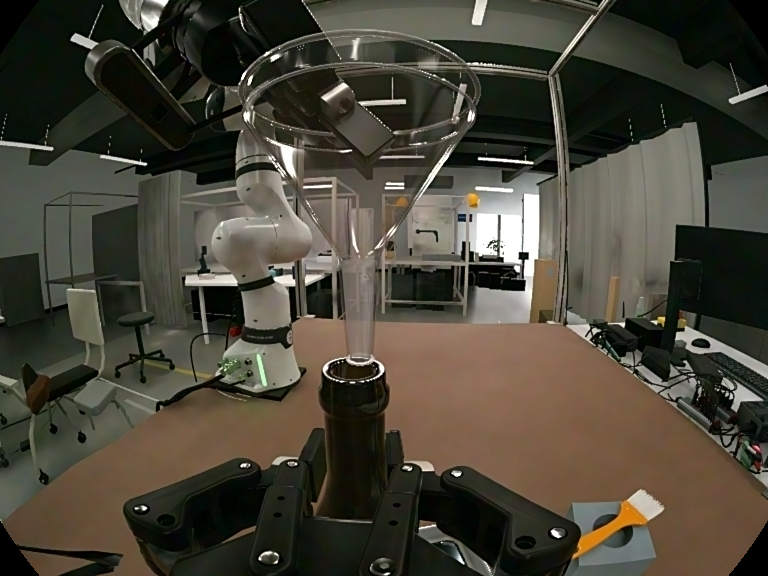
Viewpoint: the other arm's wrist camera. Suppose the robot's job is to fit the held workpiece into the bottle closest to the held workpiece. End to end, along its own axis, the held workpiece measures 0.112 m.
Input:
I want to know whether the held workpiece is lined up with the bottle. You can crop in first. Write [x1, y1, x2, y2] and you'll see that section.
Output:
[280, 280, 420, 420]
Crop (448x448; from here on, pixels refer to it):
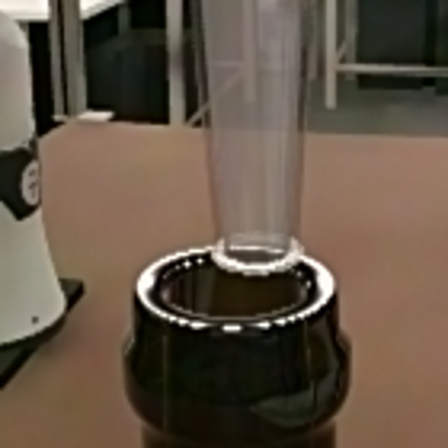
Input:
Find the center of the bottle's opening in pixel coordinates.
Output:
(234, 284)
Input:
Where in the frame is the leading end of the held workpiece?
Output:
(257, 258)
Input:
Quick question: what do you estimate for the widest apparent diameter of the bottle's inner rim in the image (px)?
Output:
144
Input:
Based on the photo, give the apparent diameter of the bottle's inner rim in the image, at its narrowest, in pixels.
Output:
59
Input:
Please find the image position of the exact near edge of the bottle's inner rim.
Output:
(234, 316)
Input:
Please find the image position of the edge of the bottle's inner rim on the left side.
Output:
(162, 285)
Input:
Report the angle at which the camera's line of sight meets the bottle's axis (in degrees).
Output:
66
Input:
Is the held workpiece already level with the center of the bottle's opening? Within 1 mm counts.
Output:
No
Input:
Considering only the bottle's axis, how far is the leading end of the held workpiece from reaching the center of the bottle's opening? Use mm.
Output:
5.5 mm
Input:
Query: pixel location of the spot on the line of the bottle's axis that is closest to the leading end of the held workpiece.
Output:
(233, 248)
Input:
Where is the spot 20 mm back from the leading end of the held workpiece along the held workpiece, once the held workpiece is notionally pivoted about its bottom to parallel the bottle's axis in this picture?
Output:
(254, 114)
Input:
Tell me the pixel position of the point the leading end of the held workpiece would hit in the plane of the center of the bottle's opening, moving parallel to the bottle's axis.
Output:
(258, 295)
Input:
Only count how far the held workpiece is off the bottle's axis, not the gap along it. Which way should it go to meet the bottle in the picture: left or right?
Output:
Left
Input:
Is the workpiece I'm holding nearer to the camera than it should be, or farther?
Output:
It's nearer than it should be.
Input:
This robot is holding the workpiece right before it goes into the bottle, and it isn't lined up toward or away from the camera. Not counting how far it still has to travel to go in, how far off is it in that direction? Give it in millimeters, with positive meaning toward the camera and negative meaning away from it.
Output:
+3.7 mm
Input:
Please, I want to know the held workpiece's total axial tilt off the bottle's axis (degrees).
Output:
1
